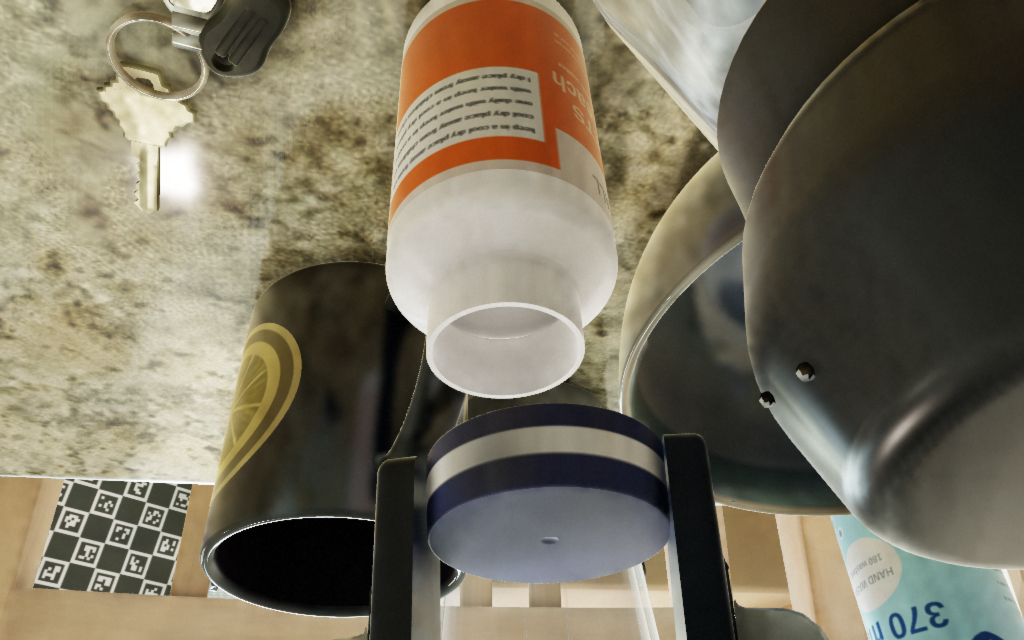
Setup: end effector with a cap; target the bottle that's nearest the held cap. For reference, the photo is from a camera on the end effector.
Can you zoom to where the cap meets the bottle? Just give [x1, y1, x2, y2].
[270, 70, 790, 590]
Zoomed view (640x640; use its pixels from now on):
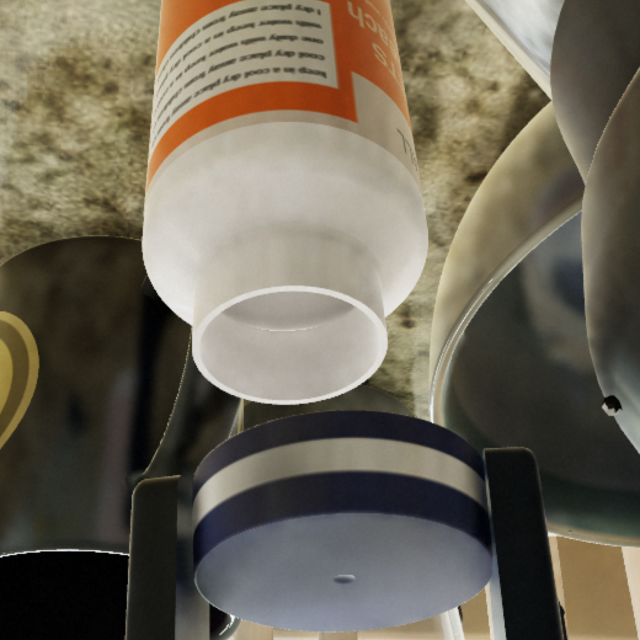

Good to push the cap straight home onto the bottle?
No. Shift the cap 6 mm to the left and 7 mm further from the camera. Then push it straight on.

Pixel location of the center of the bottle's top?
(290, 349)

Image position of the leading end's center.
(339, 485)

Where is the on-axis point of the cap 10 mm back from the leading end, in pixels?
(342, 554)

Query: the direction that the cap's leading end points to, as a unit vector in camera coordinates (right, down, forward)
[-0.03, -0.79, 0.61]

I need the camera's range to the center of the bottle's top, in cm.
16.1 cm

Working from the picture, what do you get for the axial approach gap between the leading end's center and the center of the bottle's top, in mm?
29

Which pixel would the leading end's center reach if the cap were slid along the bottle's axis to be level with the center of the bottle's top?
(326, 319)
